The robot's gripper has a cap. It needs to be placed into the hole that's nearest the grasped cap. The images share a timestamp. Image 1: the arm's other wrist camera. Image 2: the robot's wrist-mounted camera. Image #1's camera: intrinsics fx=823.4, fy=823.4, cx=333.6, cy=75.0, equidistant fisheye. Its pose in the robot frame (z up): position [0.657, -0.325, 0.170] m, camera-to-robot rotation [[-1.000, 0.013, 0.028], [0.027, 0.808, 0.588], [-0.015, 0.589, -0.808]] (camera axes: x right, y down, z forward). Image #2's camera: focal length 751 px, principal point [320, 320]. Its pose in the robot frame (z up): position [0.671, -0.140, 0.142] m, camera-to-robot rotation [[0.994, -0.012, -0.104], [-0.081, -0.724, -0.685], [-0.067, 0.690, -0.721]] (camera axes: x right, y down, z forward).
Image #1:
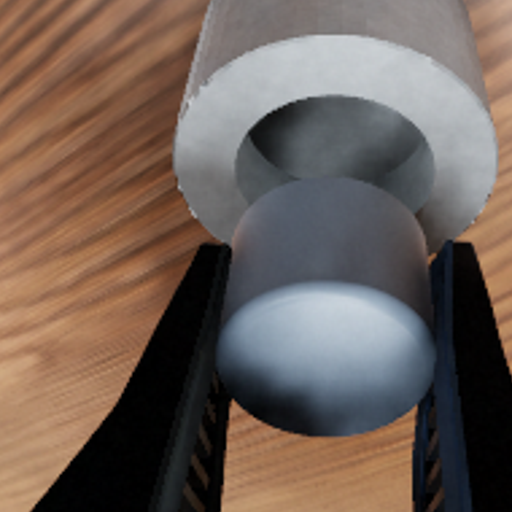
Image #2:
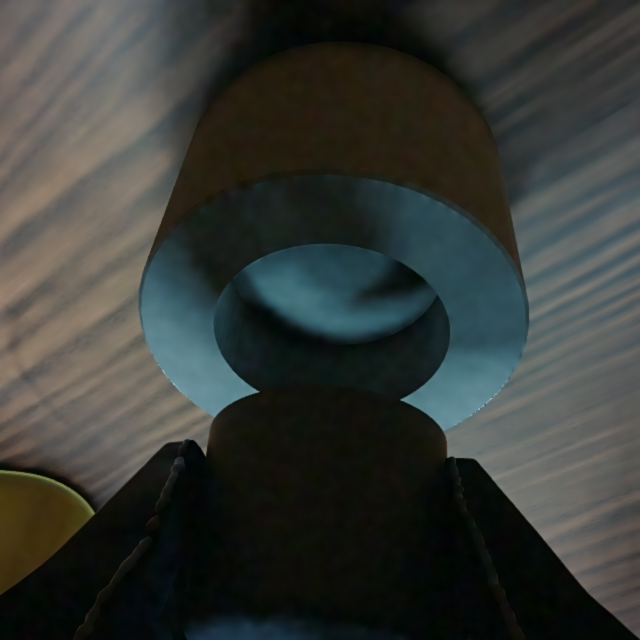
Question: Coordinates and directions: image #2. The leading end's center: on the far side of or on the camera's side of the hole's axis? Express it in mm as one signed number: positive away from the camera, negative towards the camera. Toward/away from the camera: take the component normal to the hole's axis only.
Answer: 0
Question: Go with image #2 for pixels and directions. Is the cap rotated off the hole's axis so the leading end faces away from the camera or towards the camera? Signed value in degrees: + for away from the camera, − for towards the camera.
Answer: -10
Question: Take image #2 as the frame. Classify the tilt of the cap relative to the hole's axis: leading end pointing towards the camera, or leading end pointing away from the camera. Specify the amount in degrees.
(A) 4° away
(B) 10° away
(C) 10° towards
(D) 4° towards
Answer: C
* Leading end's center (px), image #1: [328, 258]
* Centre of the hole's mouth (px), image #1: [335, 174]
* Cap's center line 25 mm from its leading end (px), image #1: [326, 367]
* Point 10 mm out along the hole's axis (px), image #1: [334, 213]
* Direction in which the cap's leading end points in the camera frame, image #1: [0.01, -0.43, 0.90]
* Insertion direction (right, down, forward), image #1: [0.02, -0.59, 0.81]
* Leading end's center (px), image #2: [327, 446]
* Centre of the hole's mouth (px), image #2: [330, 337]
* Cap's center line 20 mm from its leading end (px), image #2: [318, 596]
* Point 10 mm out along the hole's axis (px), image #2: [326, 385]
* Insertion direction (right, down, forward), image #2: [0.07, -0.69, 0.72]
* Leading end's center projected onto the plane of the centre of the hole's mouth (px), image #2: [335, 338]
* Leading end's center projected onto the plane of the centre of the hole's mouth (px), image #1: [331, 173]
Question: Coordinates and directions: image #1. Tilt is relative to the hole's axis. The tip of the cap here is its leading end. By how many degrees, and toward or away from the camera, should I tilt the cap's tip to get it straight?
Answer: 11 degrees, toward the camera.
